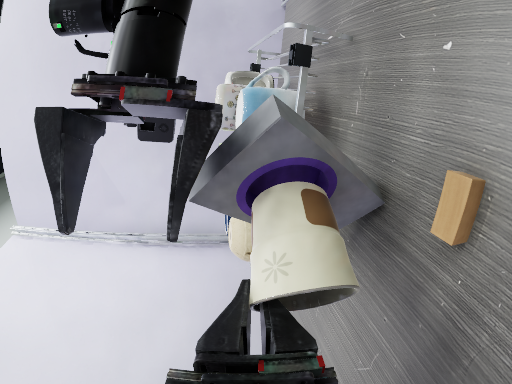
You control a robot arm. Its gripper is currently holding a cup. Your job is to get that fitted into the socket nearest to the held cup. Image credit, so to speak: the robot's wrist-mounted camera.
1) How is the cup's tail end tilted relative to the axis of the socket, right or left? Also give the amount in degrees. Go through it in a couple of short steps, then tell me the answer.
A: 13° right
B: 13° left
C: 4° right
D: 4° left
Leading end at [290, 203]
50 mm back along its center line: [298, 259]
If it were straight, that would be at [303, 258]
The difference has a component of 4.7 px left
At about 1.34 px/mm, that's 4.7 / 1.34 = 3.5 mm
Its tail end leans asin(3.5 / 50) = 4° that way, so its leading end points right
So: D

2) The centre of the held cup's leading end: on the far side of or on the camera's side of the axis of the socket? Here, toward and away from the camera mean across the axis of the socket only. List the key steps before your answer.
Leading end at [290, 203], socket at [287, 194]
Gap along the axis ≈ 5.9 mm
Pushed straight in, it lands at [288, 198]
Its miss has a component of 4.2 px away from the camera
Scale that way ≈ 0.67 px/mm
Offset = 4.2 / 0.67 = 6.3 mm
So: Far side
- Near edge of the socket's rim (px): [280, 166]
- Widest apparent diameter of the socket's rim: 85 px
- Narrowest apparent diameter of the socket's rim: 49 px
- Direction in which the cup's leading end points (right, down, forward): [-0.06, -0.80, 0.60]
